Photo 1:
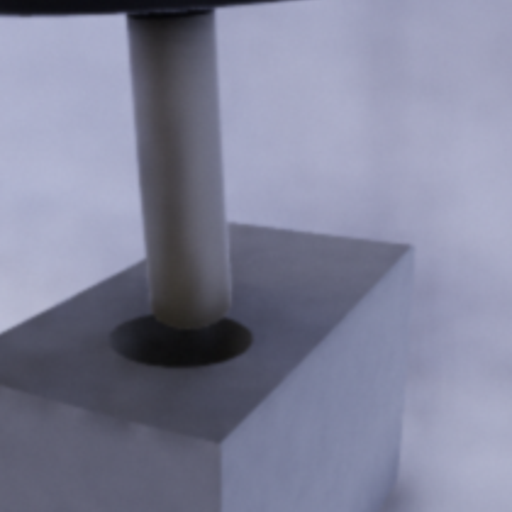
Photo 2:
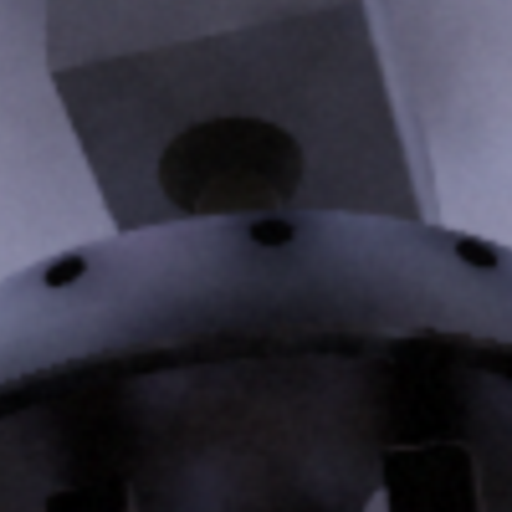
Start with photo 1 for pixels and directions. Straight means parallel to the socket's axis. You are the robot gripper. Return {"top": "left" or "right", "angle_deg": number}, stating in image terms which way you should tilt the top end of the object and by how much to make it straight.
{"top": "right", "angle_deg": 4}
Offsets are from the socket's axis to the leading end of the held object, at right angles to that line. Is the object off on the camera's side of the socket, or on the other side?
the other side
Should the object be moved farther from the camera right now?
No
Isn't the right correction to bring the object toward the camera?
Yes
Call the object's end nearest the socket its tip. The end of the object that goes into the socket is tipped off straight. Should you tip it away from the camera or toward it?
toward
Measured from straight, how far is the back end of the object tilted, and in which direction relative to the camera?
5°, toward the camera
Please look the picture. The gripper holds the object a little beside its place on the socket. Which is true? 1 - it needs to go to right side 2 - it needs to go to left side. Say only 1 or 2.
2
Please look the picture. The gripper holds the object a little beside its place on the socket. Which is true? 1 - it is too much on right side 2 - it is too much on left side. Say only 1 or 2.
1
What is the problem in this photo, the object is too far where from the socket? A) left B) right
B
